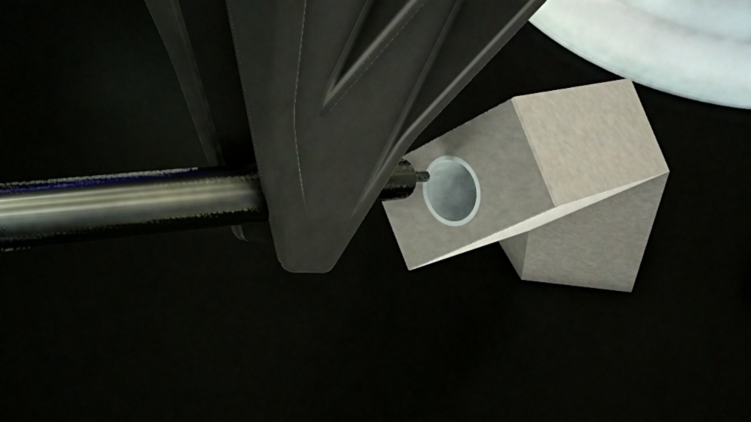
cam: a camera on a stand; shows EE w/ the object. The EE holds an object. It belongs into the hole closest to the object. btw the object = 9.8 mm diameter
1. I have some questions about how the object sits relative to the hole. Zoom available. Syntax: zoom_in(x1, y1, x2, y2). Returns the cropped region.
zoom_in(350, 90, 540, 280)
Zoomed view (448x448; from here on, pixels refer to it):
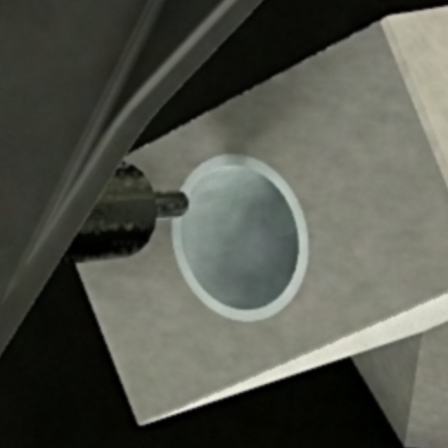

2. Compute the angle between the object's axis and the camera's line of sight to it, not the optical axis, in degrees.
35.7

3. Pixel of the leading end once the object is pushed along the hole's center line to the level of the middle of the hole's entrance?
[235, 190]

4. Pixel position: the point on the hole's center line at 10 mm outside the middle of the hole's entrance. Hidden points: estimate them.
[167, 256]

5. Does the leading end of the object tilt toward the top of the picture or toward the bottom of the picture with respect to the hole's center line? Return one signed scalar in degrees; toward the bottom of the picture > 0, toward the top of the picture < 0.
4.4

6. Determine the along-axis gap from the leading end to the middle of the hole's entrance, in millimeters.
7

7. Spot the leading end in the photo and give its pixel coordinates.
[183, 202]

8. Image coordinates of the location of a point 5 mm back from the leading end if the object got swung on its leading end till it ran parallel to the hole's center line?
[146, 211]

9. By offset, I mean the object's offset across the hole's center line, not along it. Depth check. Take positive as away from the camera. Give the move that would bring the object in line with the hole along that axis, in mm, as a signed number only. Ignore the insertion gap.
+1

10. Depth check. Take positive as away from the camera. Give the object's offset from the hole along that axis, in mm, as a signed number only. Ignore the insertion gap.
-1

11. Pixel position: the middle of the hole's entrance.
[238, 238]

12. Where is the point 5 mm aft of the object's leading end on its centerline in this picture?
[148, 206]
